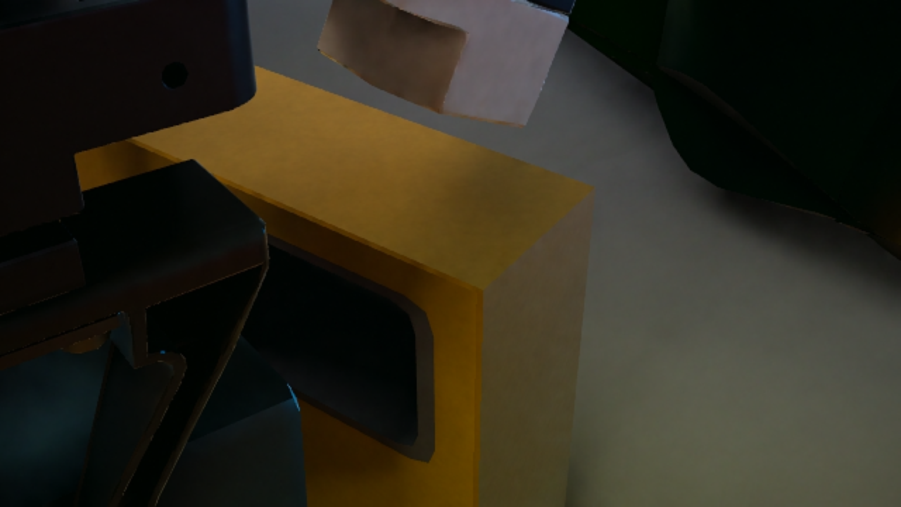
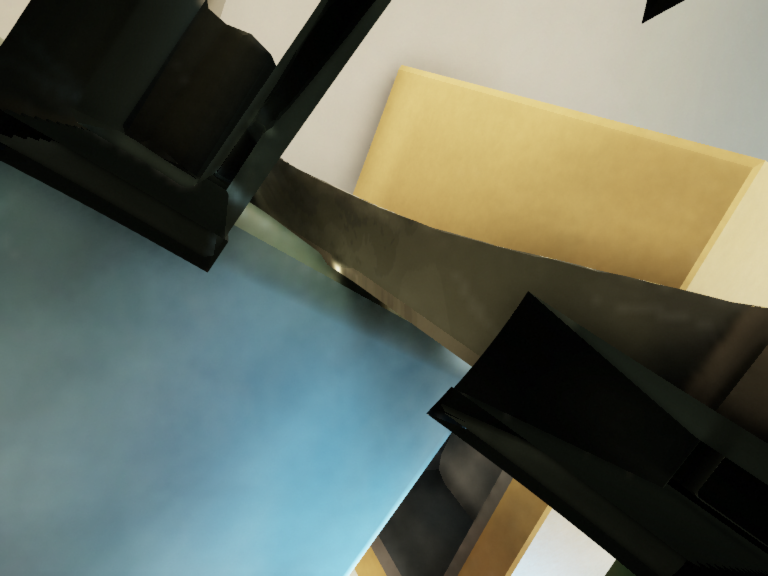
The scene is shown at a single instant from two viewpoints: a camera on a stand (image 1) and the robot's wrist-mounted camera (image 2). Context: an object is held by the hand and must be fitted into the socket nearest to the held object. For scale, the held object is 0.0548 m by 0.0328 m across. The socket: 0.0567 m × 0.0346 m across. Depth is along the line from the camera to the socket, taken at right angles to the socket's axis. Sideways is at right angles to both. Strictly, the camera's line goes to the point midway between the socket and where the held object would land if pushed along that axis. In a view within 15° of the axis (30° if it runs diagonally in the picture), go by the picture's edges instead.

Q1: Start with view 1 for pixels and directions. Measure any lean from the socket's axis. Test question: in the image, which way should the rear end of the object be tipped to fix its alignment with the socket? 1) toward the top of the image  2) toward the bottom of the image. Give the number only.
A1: 2
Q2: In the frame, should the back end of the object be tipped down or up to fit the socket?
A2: down
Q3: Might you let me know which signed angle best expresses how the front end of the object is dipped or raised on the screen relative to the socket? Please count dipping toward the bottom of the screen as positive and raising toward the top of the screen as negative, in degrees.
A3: +16°
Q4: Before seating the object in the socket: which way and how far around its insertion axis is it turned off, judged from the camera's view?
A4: counterclockwise 3°
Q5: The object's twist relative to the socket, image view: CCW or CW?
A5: CCW
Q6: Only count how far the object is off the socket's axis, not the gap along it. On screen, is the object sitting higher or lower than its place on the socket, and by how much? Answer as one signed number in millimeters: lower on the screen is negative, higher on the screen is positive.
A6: -1.1 mm
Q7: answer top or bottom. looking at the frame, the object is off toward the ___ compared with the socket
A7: bottom
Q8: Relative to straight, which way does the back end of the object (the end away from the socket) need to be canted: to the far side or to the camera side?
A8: Camera side
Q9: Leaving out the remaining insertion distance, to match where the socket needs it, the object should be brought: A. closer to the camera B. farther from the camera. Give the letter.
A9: B
